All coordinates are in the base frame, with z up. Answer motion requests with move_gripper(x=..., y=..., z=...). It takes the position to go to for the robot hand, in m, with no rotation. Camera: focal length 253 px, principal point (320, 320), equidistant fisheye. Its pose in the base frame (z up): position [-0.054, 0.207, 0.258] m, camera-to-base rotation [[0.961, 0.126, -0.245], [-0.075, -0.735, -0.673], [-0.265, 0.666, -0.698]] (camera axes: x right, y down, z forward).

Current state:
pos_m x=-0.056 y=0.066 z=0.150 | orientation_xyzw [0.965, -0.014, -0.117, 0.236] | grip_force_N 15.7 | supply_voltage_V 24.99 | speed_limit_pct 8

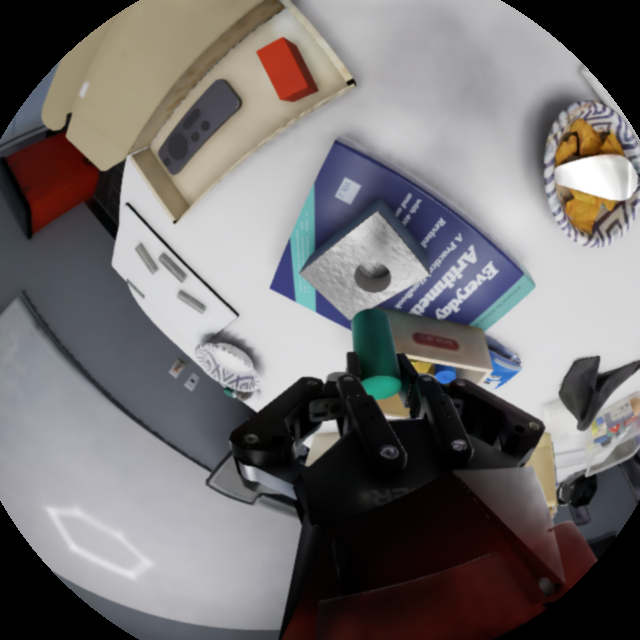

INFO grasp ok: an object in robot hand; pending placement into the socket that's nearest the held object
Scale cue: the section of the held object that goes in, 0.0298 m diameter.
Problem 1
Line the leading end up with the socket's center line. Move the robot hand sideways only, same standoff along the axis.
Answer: move_gripper(x=-0.059, y=0.083, z=0.150)
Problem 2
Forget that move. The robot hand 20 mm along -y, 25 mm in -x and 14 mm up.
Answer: move_gripper(x=-0.081, y=0.046, z=0.164)
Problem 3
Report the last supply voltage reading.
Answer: 24.99 V
